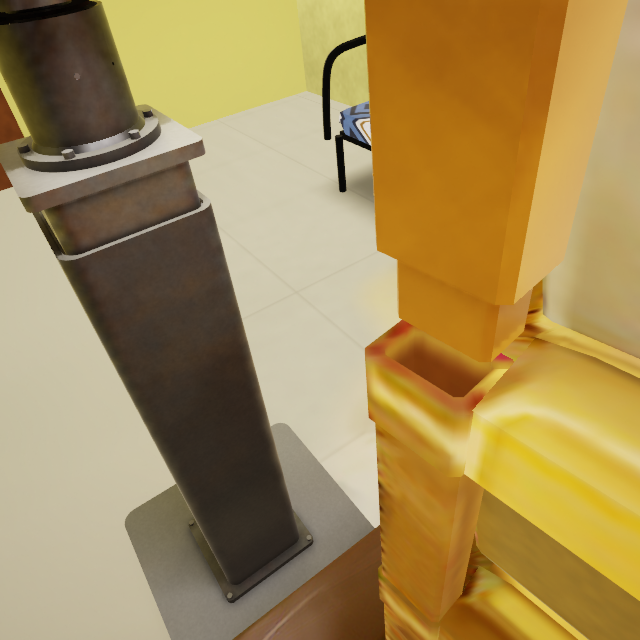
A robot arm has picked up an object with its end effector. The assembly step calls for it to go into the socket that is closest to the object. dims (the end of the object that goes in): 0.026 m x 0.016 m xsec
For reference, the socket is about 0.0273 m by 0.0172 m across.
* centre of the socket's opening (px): (437, 358)
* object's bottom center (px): (457, 320)
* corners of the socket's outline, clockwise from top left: (380, 352), (418, 322), (498, 365), (459, 402)
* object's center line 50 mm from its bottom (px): (477, 99)
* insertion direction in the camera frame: [0.10, 0.75, 0.65]
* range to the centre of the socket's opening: 14.3 cm
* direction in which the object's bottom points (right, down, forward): [0.12, 0.75, 0.66]
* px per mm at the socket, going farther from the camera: 2.5

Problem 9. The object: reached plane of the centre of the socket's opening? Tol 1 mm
no
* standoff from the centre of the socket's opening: 22.6 mm
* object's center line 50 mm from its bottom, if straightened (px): (481, 98)
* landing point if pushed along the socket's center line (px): (451, 385)

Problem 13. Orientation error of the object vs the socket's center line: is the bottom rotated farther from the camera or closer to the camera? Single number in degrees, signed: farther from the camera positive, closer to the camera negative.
+0.7

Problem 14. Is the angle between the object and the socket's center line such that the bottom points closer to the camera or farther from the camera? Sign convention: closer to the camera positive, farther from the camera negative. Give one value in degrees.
-0.7

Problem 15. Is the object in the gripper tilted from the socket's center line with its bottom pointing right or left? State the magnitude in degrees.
right, 0.8 degrees

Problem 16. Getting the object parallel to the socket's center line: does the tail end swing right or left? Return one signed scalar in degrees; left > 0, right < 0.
-0.8

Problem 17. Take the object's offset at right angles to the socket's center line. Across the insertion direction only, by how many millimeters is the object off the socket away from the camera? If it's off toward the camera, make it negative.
-9.3 mm

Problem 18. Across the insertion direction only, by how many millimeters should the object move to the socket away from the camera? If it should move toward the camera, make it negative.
+9.3 mm
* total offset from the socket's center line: 10.2 mm
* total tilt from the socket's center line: 1.0 degrees
